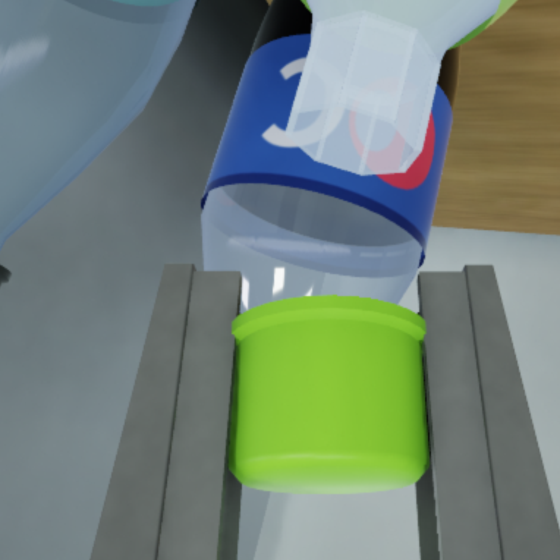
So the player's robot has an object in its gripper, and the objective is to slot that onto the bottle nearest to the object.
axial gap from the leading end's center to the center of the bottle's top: 38.2 mm
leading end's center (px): (328, 336)
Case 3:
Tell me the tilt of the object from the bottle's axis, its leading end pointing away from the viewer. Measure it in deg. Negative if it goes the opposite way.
11
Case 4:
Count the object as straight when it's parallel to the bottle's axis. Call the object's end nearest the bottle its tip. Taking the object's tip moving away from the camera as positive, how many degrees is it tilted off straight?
11°
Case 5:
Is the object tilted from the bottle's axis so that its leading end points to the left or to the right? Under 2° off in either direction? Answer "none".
left
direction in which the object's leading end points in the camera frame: [-0.01, -0.89, 0.46]
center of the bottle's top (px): (351, 142)
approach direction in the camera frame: [0.23, -0.93, 0.29]
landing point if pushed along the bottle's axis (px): (377, 135)
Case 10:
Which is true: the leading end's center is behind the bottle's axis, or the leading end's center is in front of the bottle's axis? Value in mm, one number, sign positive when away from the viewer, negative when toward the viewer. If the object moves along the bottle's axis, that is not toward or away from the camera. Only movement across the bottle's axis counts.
-5.0
